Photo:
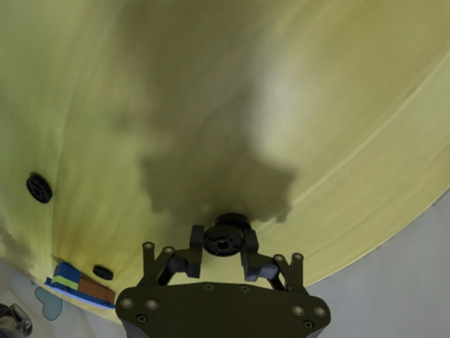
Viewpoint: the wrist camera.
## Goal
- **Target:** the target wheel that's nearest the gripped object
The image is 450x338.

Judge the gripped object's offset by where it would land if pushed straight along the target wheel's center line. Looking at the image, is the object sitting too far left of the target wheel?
Yes
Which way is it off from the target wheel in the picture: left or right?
Left
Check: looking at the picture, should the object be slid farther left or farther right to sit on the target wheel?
Farther right
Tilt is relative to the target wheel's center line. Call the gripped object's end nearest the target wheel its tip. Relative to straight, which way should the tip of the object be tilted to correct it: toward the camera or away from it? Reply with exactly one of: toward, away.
toward
